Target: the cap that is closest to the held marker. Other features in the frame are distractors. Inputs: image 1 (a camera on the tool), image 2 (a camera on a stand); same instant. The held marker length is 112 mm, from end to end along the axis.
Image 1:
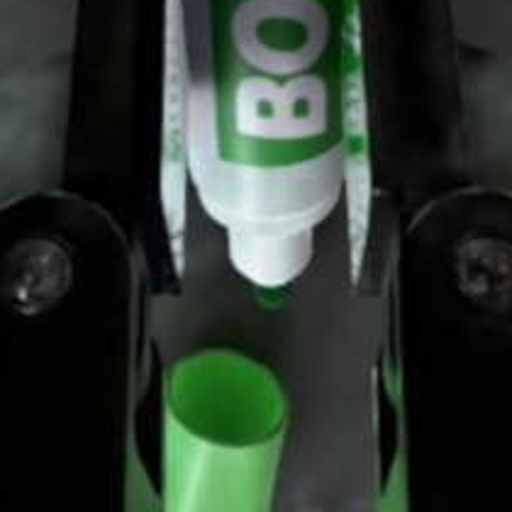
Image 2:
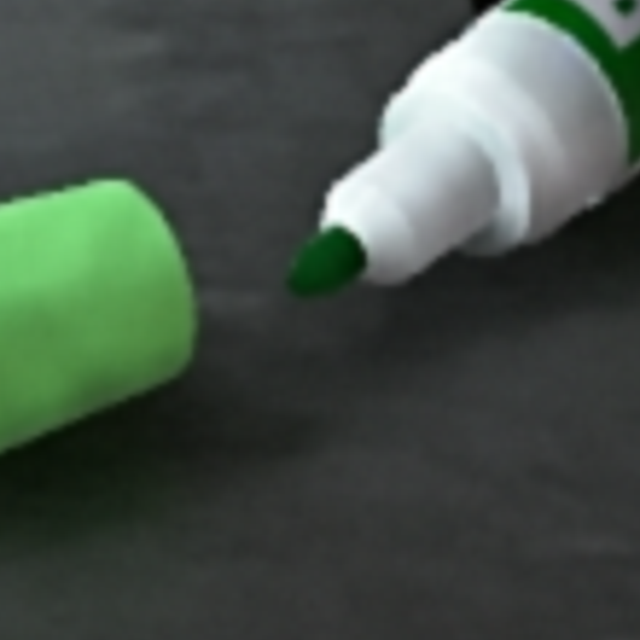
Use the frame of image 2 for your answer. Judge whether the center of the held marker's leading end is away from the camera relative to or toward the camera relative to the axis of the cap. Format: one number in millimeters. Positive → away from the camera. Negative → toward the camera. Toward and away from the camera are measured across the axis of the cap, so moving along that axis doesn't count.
-0.2

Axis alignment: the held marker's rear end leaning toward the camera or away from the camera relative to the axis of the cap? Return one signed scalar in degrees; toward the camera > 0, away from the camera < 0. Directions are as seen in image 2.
-5

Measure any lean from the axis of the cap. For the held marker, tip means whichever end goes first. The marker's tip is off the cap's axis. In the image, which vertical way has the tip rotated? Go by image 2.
Down

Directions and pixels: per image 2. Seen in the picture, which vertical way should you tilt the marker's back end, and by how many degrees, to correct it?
Down, 14°
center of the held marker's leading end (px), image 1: (271, 304)
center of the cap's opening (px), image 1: (227, 395)
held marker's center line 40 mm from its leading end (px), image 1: (265, 29)
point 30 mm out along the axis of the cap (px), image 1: (278, 197)
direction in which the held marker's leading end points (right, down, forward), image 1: [0.04, 0.83, 0.56]
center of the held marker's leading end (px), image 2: (293, 287)
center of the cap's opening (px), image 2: (137, 279)
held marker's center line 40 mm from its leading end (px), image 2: (609, 59)
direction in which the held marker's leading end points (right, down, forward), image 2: [-0.68, 0.45, -0.58]
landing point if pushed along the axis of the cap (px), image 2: (157, 335)
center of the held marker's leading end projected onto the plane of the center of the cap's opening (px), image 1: (251, 379)

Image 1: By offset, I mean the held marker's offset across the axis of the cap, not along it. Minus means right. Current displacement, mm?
-2.3 mm

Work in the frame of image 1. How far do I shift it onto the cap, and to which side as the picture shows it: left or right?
2.3 mm to the left
